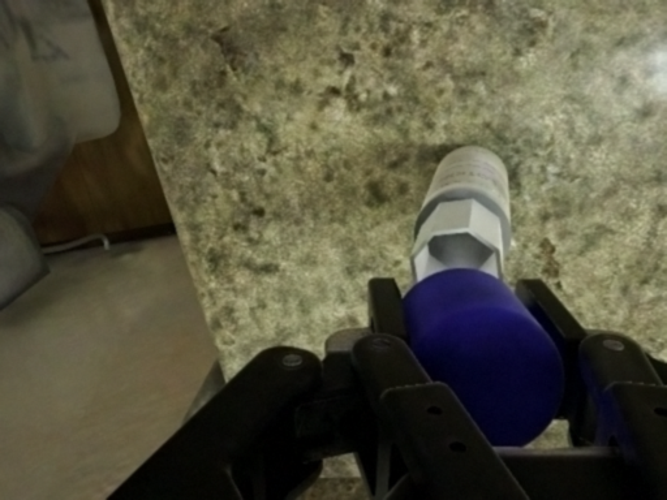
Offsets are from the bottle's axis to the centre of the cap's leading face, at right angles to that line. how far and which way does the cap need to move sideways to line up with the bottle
2.9 mm left
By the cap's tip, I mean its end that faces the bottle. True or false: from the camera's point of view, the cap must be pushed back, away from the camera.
False
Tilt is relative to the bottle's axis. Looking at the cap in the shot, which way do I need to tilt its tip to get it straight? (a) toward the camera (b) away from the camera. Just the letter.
a
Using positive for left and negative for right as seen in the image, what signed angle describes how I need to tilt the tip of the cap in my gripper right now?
-13°
